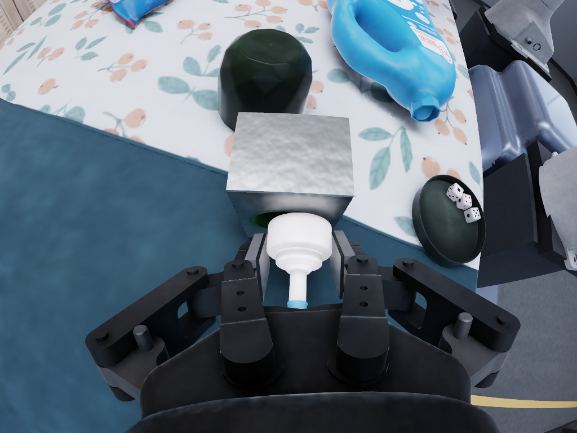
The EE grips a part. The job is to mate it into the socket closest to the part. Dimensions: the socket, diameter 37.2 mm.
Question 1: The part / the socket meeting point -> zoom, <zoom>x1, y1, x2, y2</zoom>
<zoom>240, 170, 400, 330</zoom>
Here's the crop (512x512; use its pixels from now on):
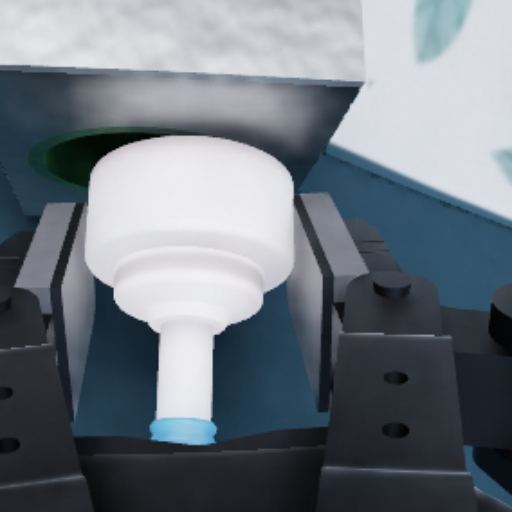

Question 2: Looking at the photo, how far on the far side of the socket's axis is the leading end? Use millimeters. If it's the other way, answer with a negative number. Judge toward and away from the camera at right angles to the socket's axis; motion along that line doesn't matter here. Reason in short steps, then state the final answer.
Leading end at [191, 185], socket at [146, 167]
Gap along the axis ≈ 4.7 mm
Pushed straight in, it lands at [192, 160]
Its miss has a component of 9.3 px nearer to the camera
Scale that way ≈ 1.73 px/mm
Offset = 9.3 / 1.73 = 5.4 mm
Final answer: -5.4

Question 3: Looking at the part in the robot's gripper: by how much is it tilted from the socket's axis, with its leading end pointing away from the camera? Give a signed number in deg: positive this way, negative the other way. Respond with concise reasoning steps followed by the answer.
If it were straight, the part would be seen about 74° from end-on
It's seen about 63° from end-on
Its rear end leans 74 - 63 = 11° nearer to the camera, so its leading end points further from the camera
Final answer: 11

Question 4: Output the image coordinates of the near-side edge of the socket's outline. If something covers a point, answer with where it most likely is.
[144, 132]

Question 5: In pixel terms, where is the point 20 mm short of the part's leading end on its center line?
[188, 294]

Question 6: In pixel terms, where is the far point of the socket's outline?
[147, 196]

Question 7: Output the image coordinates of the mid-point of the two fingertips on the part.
[190, 263]

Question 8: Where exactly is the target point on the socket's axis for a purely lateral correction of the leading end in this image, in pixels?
[144, 192]
